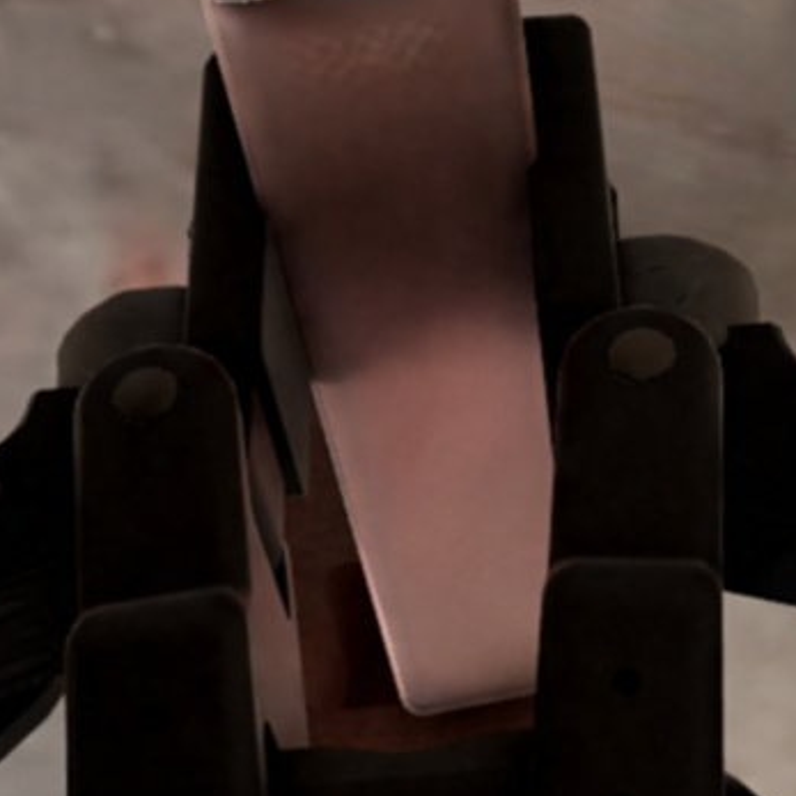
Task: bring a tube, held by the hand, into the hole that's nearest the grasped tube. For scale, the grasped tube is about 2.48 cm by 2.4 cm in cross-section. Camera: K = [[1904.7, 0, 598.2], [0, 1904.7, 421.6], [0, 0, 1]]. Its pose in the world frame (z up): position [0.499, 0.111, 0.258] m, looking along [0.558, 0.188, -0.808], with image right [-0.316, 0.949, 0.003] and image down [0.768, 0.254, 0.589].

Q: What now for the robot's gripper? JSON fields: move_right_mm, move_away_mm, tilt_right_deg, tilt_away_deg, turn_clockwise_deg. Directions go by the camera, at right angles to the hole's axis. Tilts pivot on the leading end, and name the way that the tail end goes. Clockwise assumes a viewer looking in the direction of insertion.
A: {"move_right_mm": -8.7, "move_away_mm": 6.0, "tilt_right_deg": 1, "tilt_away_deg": 16, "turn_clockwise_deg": 10}
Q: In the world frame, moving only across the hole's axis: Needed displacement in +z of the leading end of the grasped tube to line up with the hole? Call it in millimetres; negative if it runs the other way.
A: -4.2
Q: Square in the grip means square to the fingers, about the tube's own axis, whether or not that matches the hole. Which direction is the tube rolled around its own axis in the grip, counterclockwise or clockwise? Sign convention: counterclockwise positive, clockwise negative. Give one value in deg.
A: 7
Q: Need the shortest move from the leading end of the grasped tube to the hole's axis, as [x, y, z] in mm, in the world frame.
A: [4.0, -8.9, -4.2]
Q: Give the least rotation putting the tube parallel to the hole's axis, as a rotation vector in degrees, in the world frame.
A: [7, -15, 2]
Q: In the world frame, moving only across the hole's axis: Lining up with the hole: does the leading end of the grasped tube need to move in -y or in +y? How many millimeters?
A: -y, 8.9 mm
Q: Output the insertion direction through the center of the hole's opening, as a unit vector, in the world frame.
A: [0.91, 0.41, 0.00]
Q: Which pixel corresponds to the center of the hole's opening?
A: (418, 626)
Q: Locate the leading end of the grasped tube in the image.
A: (487, 614)
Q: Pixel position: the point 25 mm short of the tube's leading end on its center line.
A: (463, 495)
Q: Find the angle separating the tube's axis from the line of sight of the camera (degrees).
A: 33°
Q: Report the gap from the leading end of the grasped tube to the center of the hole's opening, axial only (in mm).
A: 4.8 mm
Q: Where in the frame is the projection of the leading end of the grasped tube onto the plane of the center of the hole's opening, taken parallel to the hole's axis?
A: (493, 642)
